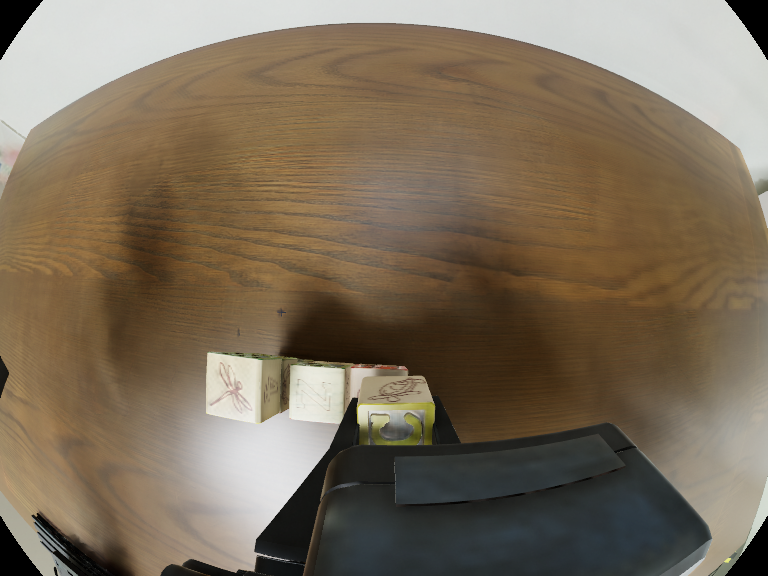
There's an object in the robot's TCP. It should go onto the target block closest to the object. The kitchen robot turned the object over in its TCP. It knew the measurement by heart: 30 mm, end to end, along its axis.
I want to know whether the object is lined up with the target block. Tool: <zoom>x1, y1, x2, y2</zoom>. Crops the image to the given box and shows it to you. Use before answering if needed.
<zoom>330, 350, 500, 520</zoom>
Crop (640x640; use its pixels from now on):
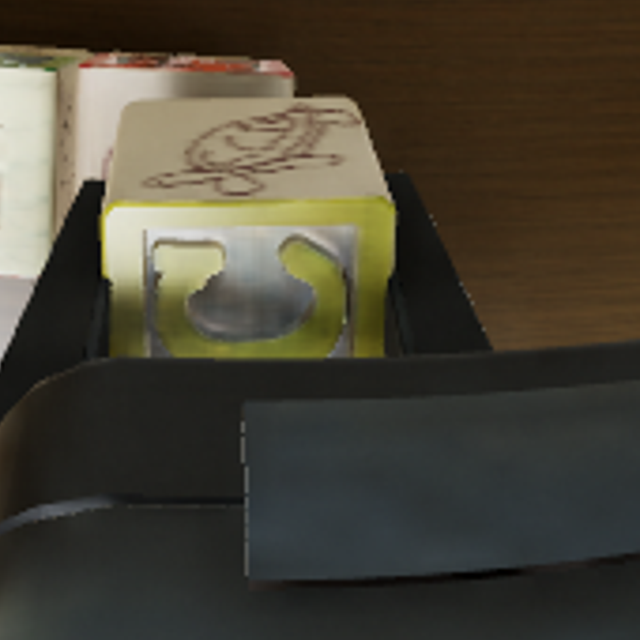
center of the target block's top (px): [181, 177]
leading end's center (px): [239, 204]
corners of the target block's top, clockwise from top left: [79, 63], [292, 71], [283, 287], [71, 278]
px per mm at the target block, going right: 7.4

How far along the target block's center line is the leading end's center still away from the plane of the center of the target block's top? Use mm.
Unclear when looking along the axis: about 6 to 23 mm. A look from the side would help.
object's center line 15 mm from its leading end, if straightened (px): [243, 227]
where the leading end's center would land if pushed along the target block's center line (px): [237, 192]

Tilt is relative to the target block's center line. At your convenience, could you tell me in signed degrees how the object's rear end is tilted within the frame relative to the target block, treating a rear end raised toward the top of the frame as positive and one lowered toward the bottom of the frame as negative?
-15°

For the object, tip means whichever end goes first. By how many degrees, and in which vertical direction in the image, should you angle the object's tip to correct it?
15° down

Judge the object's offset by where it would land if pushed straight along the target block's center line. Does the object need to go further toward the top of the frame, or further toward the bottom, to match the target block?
Further toward the top

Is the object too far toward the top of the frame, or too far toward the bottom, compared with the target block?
Too far toward the bottom

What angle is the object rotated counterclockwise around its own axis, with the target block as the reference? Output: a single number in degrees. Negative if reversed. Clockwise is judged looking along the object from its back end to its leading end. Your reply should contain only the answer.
3

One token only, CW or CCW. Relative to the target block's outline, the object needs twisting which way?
CW

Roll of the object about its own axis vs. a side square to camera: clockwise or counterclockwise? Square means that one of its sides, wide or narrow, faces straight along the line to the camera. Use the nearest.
clockwise

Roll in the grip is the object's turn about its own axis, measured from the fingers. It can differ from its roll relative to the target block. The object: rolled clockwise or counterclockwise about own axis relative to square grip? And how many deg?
1° counterclockwise
